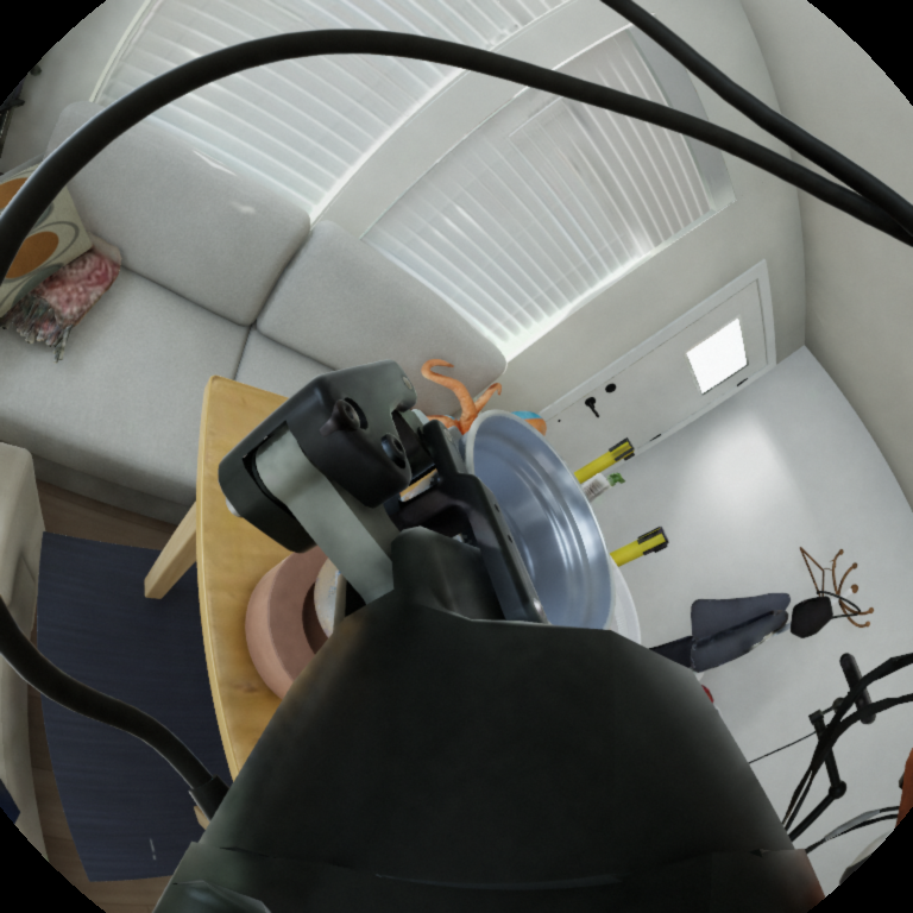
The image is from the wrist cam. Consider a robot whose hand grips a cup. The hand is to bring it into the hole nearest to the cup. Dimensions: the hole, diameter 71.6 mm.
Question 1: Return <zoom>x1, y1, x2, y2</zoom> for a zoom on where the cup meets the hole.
<zoom>150, 453, 610, 913</zoom>
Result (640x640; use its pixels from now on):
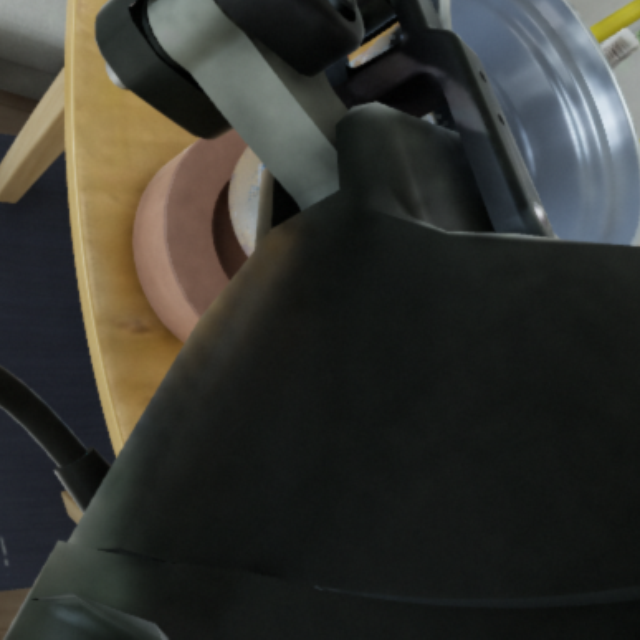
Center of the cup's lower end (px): [299, 211]
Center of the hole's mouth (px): [283, 237]
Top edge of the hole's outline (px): [252, 165]
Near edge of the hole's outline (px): [219, 263]
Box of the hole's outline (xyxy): [212, 163, 344, 315]
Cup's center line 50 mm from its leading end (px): [382, 177]
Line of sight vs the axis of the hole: 36°
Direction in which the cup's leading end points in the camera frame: [-0.72, 0.48, 0.51]
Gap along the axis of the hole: 30.6 mm
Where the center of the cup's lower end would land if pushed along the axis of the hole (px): [260, 228]
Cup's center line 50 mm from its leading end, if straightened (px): [383, 174]
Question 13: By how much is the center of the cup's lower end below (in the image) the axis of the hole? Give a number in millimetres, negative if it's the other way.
-7.6
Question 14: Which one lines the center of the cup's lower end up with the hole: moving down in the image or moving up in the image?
Down
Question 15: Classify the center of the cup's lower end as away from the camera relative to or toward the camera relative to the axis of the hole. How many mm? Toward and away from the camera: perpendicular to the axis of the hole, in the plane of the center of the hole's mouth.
Toward, 9.6 mm
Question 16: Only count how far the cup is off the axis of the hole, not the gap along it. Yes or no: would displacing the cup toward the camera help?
No
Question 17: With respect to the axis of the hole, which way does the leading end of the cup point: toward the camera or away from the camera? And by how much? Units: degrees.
Away, 1°
